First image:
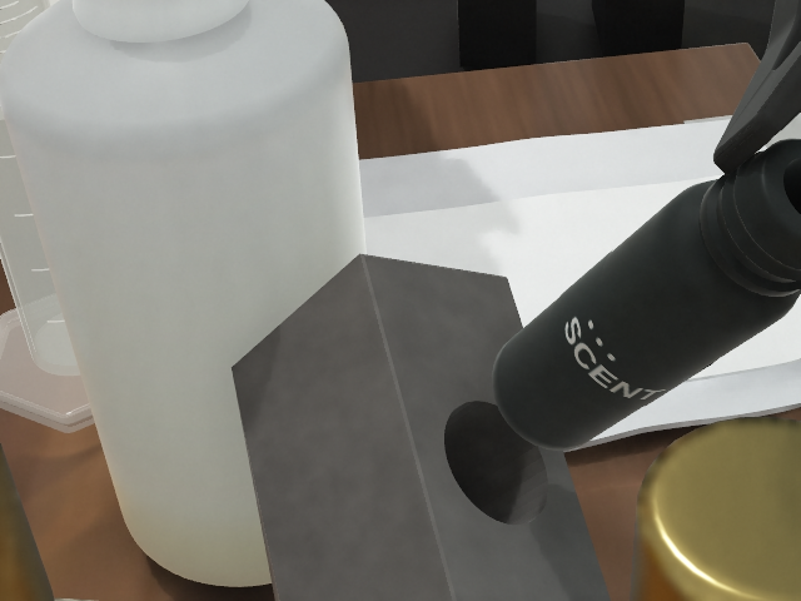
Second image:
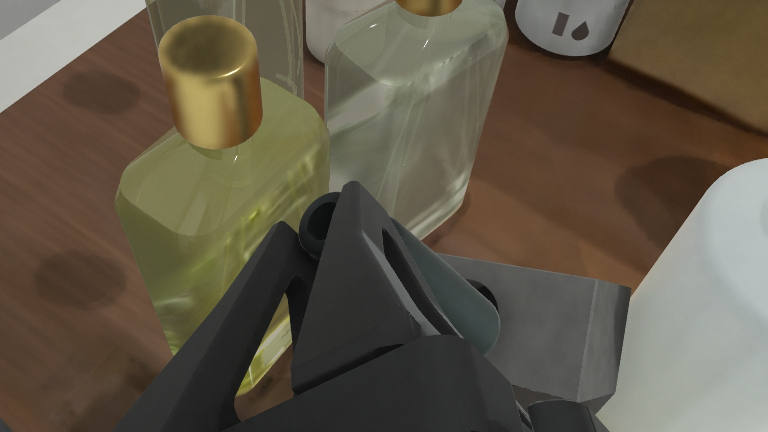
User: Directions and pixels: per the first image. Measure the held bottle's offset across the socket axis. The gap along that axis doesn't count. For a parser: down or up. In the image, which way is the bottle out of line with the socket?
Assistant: up
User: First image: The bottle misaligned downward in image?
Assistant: No
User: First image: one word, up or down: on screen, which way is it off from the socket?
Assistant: up
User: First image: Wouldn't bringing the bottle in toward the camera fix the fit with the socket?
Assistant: Yes
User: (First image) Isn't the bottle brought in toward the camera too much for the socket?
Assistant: No
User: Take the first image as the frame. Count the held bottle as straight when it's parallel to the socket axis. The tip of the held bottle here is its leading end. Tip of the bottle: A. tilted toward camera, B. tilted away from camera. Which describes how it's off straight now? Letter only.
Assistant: B
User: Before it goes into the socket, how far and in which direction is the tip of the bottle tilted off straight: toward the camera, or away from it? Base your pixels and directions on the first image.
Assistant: 19° away from the camera
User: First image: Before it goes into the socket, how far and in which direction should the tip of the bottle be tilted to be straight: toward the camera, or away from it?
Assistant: 19° toward the camera
